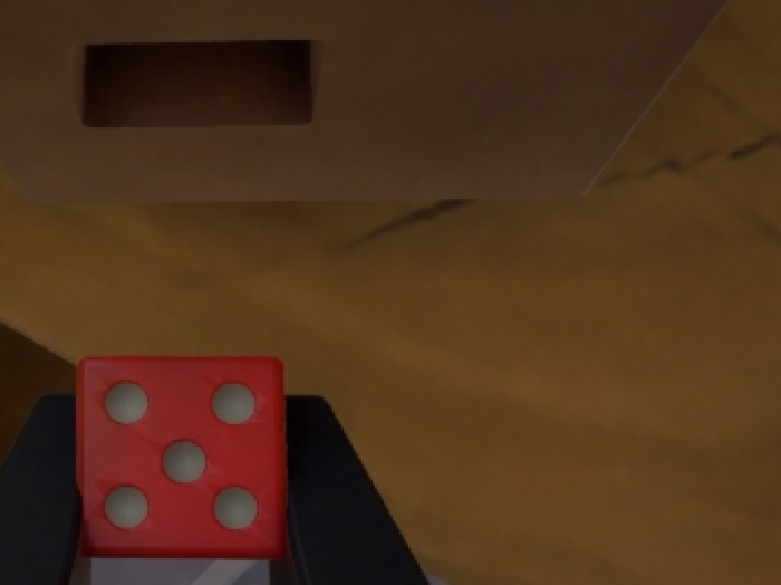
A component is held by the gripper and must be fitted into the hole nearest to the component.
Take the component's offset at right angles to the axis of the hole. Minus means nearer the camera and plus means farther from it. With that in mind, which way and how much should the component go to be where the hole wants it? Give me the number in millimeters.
-10.5 mm
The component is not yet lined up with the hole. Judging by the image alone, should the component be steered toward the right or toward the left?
Toward the right
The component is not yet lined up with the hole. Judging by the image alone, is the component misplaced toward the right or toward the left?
Toward the left
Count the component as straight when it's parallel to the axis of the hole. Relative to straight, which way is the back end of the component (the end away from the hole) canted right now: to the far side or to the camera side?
Far side
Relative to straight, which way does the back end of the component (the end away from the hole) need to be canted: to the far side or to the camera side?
Camera side
